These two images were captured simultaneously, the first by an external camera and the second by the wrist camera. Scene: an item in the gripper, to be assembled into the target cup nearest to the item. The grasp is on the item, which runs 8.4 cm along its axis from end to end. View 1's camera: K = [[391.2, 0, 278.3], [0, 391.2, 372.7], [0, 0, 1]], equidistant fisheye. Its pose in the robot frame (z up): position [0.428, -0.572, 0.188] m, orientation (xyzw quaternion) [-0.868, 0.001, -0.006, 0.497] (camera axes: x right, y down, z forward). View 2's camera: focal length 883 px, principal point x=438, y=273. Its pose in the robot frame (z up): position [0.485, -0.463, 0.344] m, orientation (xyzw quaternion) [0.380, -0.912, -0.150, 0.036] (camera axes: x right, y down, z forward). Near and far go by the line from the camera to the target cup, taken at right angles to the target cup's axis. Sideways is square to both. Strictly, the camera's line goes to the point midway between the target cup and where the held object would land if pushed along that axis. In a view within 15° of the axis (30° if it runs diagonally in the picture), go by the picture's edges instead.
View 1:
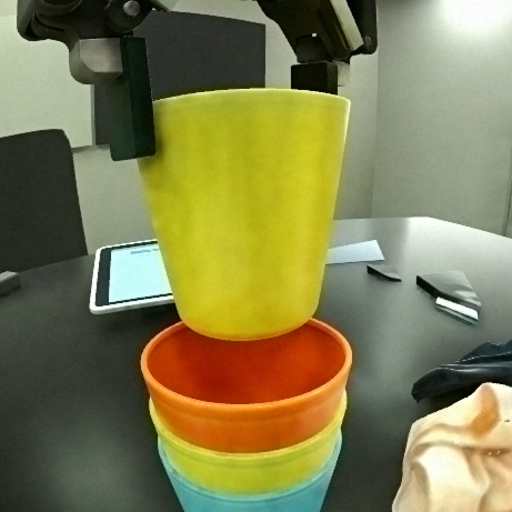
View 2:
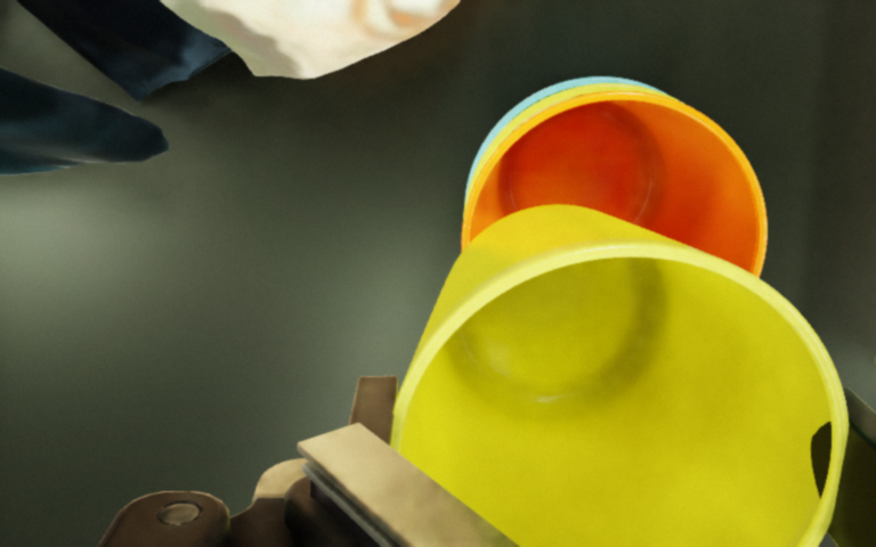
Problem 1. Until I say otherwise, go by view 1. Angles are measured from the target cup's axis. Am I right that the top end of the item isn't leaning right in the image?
Yes
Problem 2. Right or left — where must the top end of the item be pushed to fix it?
It must be pushed to the right.
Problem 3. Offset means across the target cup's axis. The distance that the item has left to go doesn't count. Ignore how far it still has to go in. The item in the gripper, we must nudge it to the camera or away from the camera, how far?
To the camera, 22.4 mm.
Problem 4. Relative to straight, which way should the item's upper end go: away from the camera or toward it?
Its upper end should go away from the camera.
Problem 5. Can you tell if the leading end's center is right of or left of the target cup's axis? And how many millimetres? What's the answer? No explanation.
1.3 mm right
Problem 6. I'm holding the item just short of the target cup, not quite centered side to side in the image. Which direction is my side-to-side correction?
Leftward.
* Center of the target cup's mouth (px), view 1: x=246, y=346
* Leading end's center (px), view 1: x=248, y=313
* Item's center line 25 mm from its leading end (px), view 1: x=245, y=255
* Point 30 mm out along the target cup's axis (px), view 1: x=243, y=267
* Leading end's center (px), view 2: x=550, y=308
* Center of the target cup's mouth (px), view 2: x=612, y=244
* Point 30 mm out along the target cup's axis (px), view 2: x=631, y=281
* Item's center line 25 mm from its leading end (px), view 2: x=565, y=343
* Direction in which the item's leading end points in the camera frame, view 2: [-0.01, -0.28, 0.96]
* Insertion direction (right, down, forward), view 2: [0.05, -0.30, 0.95]
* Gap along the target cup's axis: 4.2 mm
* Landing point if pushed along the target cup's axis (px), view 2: x=549, y=303
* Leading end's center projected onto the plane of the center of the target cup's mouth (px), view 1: x=248, y=322
